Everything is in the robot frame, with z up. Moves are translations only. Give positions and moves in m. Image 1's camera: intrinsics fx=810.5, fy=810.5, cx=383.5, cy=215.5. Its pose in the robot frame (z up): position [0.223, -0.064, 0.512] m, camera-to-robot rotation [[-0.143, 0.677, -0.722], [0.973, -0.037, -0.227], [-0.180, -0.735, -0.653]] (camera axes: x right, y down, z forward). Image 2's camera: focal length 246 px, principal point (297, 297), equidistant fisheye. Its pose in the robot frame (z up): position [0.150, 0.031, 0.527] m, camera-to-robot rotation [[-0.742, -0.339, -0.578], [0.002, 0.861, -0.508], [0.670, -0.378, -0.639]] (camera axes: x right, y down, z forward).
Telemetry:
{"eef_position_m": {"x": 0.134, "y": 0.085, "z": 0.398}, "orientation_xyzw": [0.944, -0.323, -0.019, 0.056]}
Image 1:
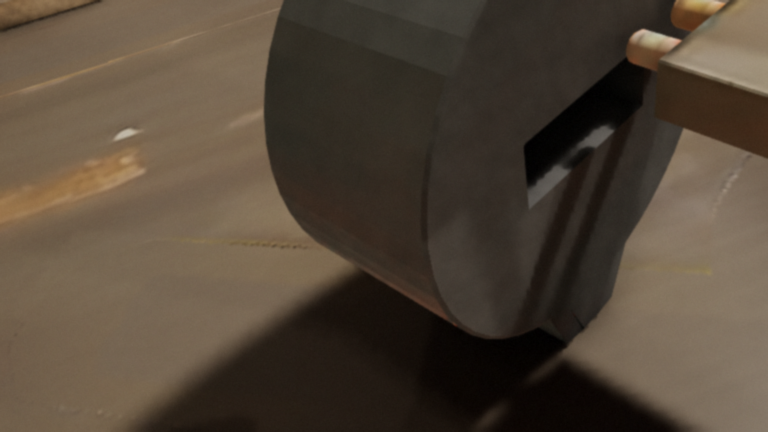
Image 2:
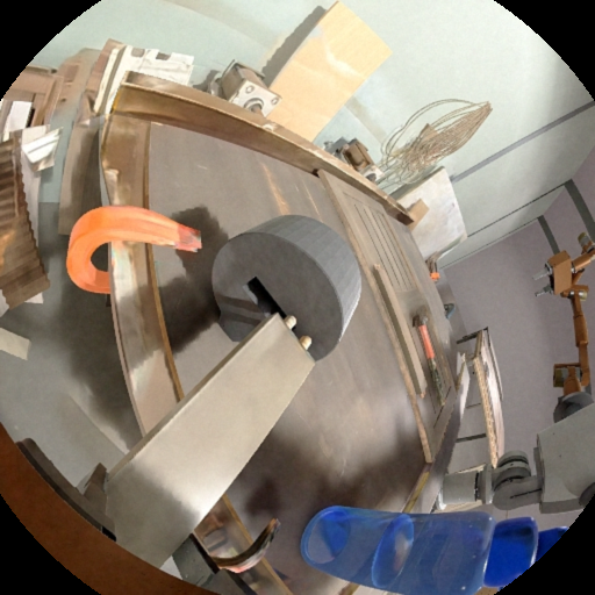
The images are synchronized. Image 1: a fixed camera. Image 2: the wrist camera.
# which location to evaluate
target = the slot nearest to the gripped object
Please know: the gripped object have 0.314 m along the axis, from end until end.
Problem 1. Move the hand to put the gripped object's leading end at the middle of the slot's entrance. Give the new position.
{"x": 0.154, "y": 0.068, "z": 0.384}
